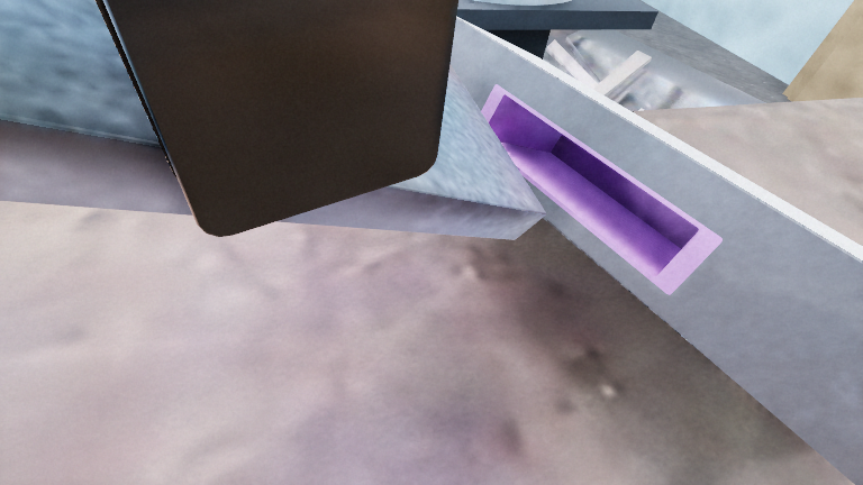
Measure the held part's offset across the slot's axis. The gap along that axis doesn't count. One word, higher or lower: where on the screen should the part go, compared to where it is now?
lower

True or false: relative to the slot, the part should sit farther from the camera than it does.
False

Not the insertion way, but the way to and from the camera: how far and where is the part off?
16.9 mm too far from the camera

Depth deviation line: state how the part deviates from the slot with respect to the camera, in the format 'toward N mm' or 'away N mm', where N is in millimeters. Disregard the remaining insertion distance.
away 16.9 mm

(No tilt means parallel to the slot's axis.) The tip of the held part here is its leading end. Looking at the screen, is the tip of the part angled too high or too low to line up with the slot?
Too low

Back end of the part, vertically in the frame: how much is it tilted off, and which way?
5°, up

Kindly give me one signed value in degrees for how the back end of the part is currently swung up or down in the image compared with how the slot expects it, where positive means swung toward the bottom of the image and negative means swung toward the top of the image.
-5°

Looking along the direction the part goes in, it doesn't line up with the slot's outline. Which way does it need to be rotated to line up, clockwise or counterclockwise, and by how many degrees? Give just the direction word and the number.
counterclockwise 15

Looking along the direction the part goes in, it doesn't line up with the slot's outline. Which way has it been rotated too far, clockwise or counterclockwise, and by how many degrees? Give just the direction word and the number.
clockwise 15
